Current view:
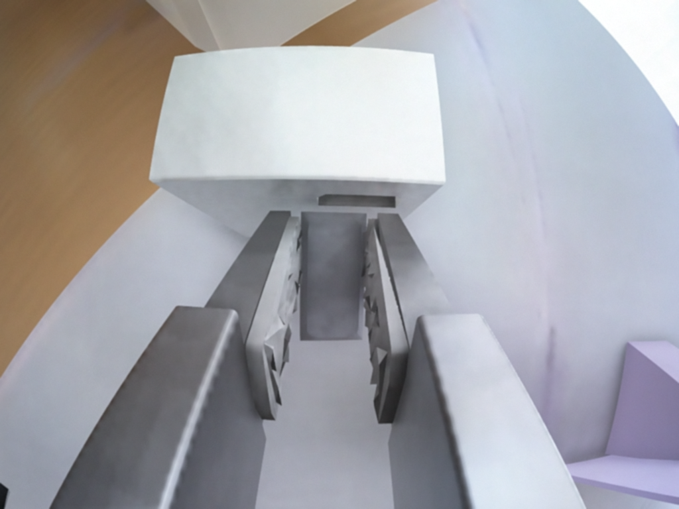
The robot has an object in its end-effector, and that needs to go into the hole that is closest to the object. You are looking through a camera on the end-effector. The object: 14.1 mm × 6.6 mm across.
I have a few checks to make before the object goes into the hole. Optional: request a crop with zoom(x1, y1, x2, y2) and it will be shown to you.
zoom(260, 140, 480, 360)
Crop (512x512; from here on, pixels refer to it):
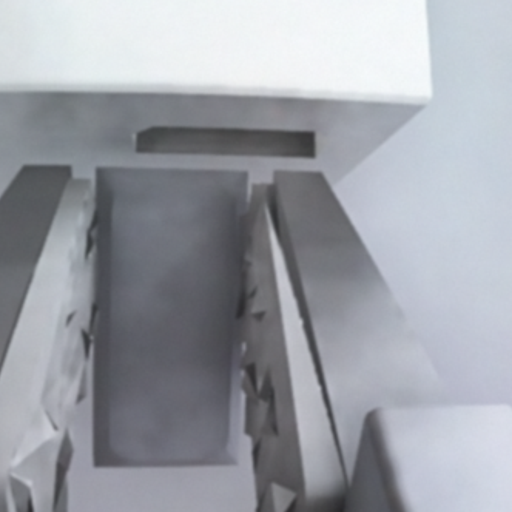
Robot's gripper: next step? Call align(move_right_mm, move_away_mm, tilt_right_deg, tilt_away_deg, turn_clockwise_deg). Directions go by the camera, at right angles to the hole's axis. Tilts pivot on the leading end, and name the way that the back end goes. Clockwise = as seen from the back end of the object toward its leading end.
align(5.4, -2.2, 0, -10, -6)
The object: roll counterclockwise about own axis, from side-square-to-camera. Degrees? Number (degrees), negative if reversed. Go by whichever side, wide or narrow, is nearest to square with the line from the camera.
-7
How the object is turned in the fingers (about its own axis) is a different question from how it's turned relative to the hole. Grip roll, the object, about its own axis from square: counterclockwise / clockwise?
Clockwise
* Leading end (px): [171, 169]
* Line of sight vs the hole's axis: 76 degrees
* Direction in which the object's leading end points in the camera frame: [0.02, -1.00, -0.08]
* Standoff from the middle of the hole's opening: 2.1 mm
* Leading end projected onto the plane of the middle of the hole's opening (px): [171, 147]
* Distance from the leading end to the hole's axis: 5.9 mm
